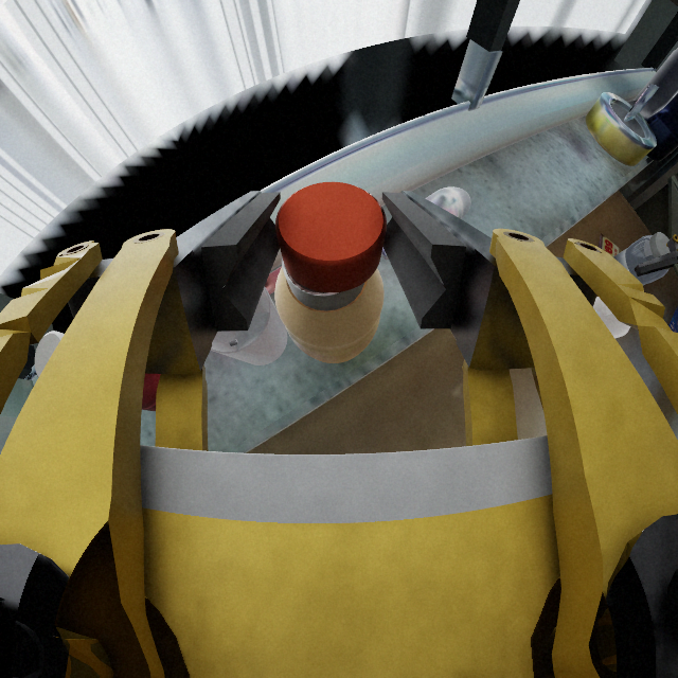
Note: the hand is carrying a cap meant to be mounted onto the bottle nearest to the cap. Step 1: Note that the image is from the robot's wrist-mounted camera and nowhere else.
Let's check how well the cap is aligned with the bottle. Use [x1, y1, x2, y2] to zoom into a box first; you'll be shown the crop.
[220, 140, 420, 340]
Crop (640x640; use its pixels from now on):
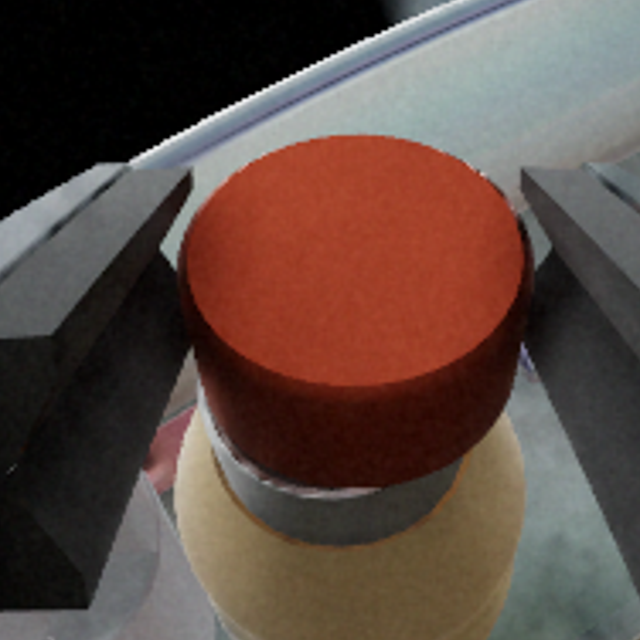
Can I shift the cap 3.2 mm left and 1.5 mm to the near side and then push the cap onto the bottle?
No. Tilt the cap's tail end 7.9° to the near side, pivoting on its leading end. Then make that move, and push it straight on.
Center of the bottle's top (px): (334, 373)
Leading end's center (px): (357, 349)
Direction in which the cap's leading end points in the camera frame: [0.00, 0.33, 0.94]
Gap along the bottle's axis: 3.4 mm
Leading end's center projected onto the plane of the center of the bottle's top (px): (358, 360)
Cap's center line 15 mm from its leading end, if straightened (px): (353, 290)
